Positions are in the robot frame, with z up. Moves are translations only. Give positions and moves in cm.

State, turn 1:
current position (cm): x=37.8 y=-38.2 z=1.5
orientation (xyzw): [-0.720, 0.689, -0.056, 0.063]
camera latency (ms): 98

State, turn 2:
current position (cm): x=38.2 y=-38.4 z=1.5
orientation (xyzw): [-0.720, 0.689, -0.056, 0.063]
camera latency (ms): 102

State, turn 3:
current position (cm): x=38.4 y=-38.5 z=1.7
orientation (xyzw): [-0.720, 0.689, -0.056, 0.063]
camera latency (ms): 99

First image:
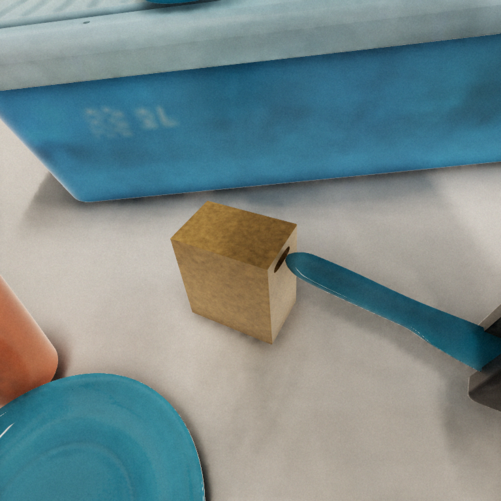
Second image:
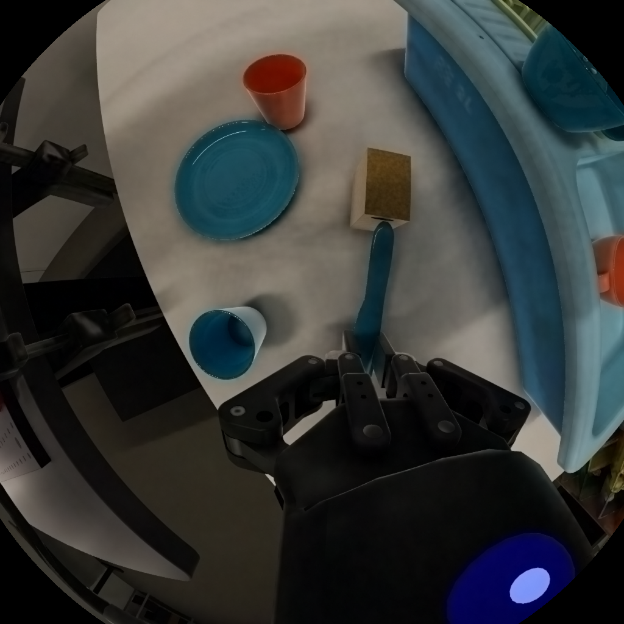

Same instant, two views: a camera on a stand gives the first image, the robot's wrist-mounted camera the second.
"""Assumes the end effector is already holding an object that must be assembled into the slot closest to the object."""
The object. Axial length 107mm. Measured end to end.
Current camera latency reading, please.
99 ms
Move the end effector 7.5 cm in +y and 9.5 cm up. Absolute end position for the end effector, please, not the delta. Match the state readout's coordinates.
x=38.4 y=-31.0 z=11.2
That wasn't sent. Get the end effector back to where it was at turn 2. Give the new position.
x=38.2 y=-38.4 z=1.5
